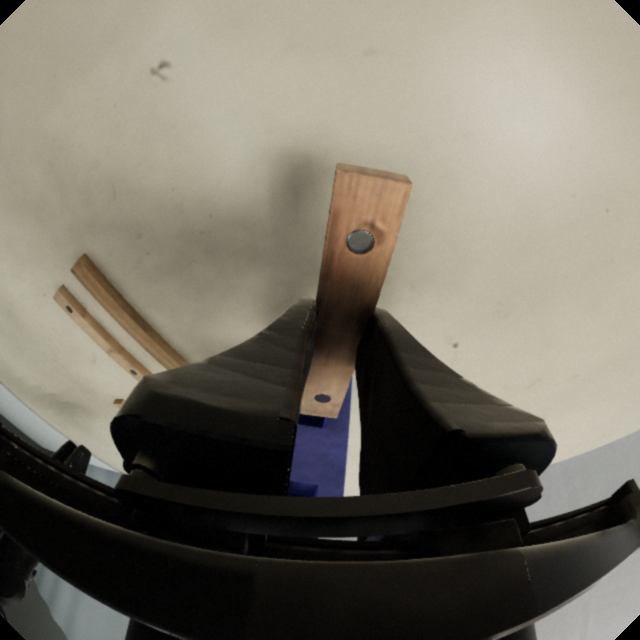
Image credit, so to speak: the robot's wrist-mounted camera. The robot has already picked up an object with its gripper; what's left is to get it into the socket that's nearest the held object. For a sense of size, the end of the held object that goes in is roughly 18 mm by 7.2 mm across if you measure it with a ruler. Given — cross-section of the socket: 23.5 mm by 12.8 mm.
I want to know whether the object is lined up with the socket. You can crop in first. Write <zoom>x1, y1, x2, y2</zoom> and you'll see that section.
<zoom>240, 310, 390, 460</zoom>
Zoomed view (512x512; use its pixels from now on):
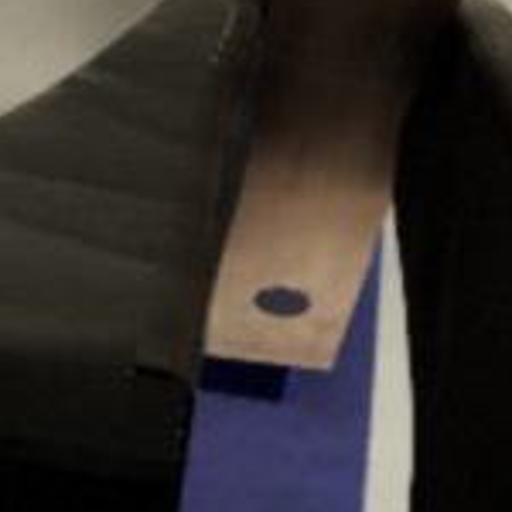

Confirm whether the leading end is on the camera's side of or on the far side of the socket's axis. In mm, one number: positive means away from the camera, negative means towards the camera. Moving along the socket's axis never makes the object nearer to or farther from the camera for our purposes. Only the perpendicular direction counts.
2

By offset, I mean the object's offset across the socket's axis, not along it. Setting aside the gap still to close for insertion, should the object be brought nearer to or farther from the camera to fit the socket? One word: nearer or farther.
nearer

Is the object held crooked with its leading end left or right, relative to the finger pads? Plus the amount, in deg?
1 degree right

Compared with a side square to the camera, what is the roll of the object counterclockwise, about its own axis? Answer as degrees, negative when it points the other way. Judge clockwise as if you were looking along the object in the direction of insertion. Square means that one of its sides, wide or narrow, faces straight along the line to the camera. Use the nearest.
7

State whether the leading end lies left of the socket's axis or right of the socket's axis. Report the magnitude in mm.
7 mm right
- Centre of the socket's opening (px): (214, 351)
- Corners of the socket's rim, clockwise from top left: (140, 299), (301, 326), (292, 404), (123, 376)
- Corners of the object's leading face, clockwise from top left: (208, 310), (333, 326), (330, 371), (202, 355)
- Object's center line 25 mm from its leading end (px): (292, 242)
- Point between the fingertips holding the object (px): (331, 71)
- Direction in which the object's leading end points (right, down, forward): [-0.12, 0.71, 0.69]
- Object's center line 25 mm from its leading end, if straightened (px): (291, 241)
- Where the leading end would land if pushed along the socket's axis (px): (267, 348)
